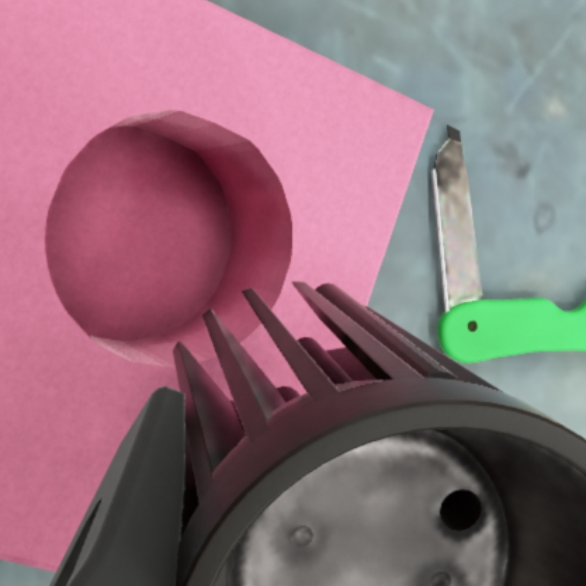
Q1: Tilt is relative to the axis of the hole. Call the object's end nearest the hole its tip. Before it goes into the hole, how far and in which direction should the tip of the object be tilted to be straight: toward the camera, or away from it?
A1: 9° toward the camera
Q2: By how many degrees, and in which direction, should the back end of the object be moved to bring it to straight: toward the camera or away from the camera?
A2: 9°, away from the camera
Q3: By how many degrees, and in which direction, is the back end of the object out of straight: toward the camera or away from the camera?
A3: 9°, toward the camera
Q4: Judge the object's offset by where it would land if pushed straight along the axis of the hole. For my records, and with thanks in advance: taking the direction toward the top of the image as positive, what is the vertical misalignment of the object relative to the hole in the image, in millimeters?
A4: -21.4 mm
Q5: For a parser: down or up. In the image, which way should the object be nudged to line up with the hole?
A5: up
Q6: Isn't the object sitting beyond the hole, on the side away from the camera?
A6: Yes
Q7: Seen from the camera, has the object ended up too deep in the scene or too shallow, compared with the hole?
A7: Too deep
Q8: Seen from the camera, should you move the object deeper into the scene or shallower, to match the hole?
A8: Shallower
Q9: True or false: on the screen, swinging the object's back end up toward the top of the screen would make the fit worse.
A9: False
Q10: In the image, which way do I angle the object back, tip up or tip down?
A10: Tip down
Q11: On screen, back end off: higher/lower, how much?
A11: Lower, 10°
